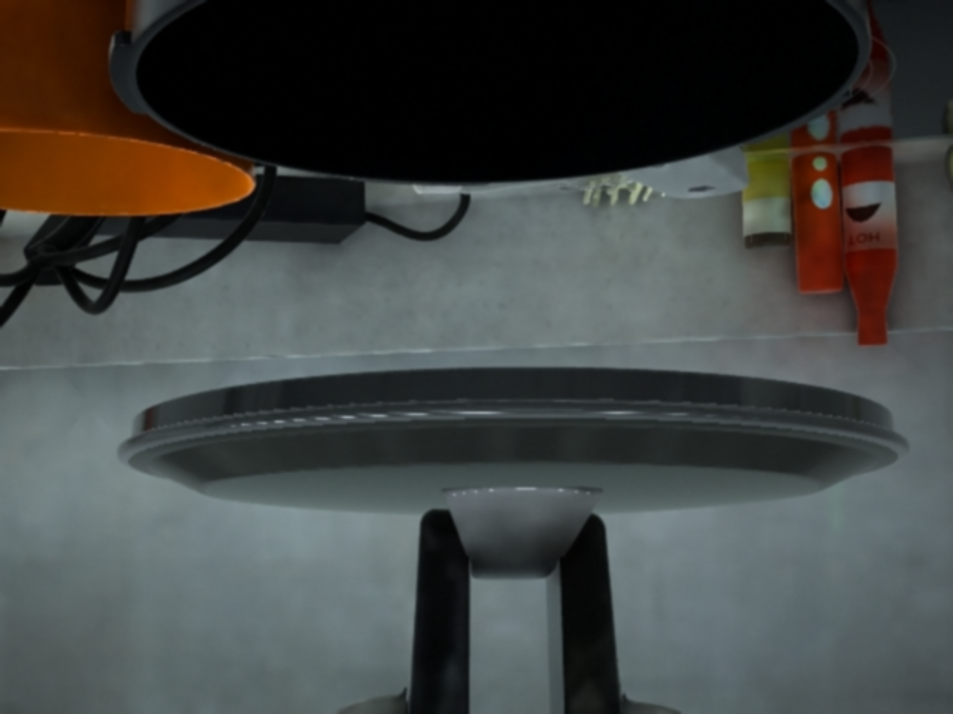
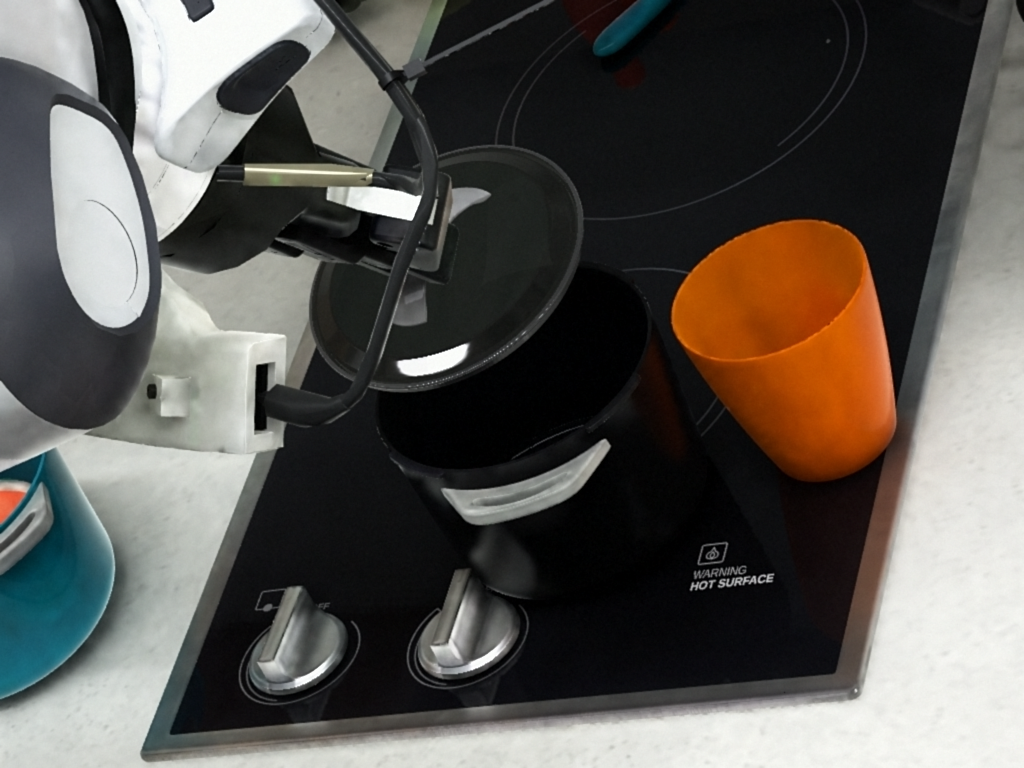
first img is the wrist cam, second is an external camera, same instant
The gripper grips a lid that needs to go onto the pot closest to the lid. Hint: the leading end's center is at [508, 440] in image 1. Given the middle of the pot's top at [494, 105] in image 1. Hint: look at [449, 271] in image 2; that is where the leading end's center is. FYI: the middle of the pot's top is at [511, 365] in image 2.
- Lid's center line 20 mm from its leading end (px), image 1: [509, 573]
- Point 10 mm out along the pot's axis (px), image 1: [496, 165]
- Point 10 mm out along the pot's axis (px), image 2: [502, 346]
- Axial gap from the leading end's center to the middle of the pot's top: 54.5 mm
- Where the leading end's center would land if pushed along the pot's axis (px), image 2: [503, 376]
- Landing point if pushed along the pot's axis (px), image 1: [498, 92]
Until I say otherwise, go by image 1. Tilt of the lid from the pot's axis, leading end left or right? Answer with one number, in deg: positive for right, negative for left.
+1.1
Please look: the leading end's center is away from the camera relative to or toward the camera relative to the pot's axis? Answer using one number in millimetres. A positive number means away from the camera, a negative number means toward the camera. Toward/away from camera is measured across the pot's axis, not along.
-6.1
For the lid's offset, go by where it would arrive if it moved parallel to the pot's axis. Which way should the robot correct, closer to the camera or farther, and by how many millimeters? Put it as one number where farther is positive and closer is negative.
+6.1 mm
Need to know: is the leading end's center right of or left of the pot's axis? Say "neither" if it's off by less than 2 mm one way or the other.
neither
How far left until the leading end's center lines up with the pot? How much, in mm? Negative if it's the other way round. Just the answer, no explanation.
+0.6
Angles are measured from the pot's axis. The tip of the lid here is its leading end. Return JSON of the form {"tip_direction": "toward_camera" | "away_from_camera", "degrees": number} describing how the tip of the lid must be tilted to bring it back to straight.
{"tip_direction": "toward_camera", "degrees": 10.0}
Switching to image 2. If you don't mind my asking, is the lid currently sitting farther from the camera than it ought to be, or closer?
closer
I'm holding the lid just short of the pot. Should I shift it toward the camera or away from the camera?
I should shift it away from the camera.
